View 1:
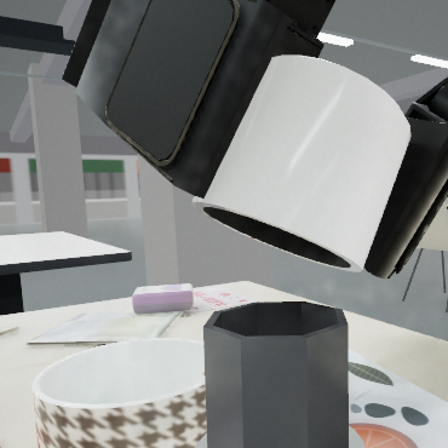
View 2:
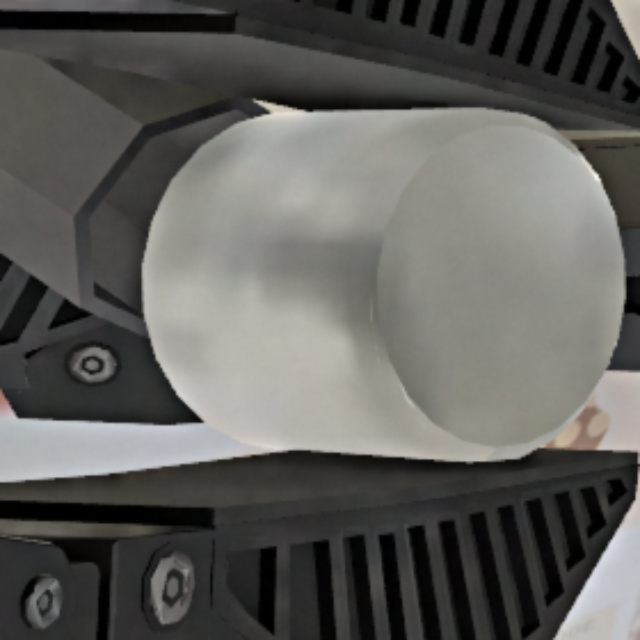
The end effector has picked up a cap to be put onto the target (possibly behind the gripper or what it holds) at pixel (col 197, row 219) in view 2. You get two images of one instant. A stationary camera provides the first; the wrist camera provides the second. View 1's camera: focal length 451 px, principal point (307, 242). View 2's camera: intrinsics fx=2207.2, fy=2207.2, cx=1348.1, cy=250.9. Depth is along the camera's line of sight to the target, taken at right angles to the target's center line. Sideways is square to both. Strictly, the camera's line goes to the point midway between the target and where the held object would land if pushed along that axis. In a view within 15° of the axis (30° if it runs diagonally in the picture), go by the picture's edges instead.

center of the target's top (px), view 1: (277, 317)
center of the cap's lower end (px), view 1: (277, 239)
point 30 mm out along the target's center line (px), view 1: (273, 139)
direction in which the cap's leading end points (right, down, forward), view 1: [-0.36, 0.92, -0.13]
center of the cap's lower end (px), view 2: (296, 280)
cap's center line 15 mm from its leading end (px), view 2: (418, 283)
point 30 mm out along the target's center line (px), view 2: (424, 367)
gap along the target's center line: 13.4 mm
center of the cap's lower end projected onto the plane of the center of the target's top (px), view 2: (198, 216)
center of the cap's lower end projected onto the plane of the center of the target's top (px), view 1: (278, 317)

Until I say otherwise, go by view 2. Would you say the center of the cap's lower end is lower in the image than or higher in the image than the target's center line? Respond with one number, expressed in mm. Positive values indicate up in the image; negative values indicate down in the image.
0.2

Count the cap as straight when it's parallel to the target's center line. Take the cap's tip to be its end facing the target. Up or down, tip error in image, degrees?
Down 21°

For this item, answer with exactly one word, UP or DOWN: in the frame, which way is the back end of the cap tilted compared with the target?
UP

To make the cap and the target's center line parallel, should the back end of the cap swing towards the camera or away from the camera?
away

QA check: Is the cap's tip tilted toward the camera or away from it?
The tip is tilted 15° away from the camera.
